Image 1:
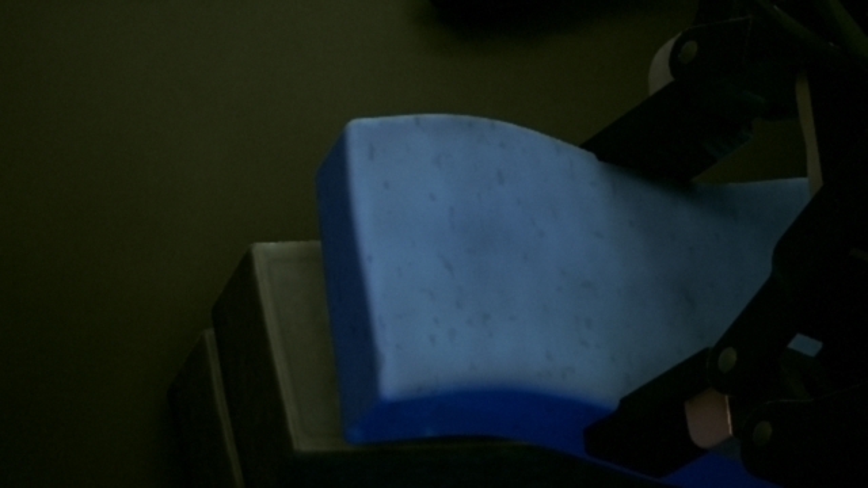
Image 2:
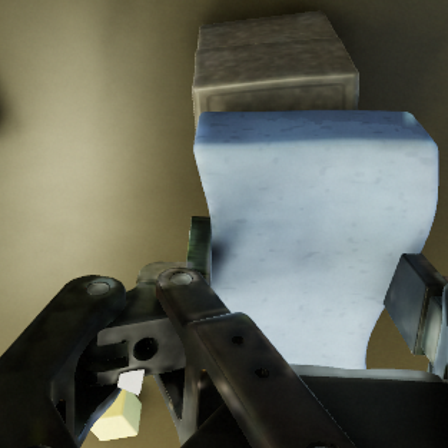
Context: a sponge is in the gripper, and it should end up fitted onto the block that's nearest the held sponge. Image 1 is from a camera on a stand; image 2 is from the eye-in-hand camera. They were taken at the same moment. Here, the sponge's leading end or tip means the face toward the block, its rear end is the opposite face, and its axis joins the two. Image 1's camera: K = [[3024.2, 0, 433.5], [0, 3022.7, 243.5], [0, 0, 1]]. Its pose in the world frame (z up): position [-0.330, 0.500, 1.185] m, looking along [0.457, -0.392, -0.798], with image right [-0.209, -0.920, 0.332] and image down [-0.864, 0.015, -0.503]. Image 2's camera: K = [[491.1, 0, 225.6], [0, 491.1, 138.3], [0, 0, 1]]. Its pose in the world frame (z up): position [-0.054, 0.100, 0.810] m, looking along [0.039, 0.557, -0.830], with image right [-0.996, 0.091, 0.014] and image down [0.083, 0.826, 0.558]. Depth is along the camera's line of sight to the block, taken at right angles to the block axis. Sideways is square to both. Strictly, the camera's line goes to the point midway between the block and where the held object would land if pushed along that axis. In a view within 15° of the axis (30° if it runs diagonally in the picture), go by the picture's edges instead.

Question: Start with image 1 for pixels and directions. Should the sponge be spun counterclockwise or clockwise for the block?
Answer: Counterclockwise

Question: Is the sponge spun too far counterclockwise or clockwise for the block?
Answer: Clockwise

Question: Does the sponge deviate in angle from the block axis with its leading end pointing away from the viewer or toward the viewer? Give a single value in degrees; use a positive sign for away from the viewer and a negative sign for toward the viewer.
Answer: -2

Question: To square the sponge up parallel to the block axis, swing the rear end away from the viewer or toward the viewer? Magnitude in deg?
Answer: toward, 2 degrees

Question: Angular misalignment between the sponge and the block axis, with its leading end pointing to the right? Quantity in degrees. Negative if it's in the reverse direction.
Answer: -2

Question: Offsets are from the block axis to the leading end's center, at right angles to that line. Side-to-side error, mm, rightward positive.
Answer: 2.1 mm

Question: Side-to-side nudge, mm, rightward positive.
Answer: -2.1 mm

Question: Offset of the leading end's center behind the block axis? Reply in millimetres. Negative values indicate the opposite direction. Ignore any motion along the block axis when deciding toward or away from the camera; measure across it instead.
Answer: -1.5

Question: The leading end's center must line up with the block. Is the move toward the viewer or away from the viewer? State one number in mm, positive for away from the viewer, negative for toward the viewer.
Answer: +1.5
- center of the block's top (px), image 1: (555, 339)
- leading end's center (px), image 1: (572, 333)
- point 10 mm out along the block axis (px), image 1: (572, 315)
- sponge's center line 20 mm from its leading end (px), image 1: (614, 285)
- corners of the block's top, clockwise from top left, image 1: (246, 237), (788, 229), (851, 436), (293, 462)
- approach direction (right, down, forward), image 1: [-0.33, 0.50, 0.80]
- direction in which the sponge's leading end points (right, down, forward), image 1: [-0.38, 0.50, 0.78]
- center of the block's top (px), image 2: (281, 233)
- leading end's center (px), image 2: (290, 246)
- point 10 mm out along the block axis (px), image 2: (284, 253)
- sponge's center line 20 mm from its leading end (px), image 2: (298, 290)
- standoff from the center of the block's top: 7.2 mm
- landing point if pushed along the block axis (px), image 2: (288, 231)
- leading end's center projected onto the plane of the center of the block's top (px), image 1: (559, 349)
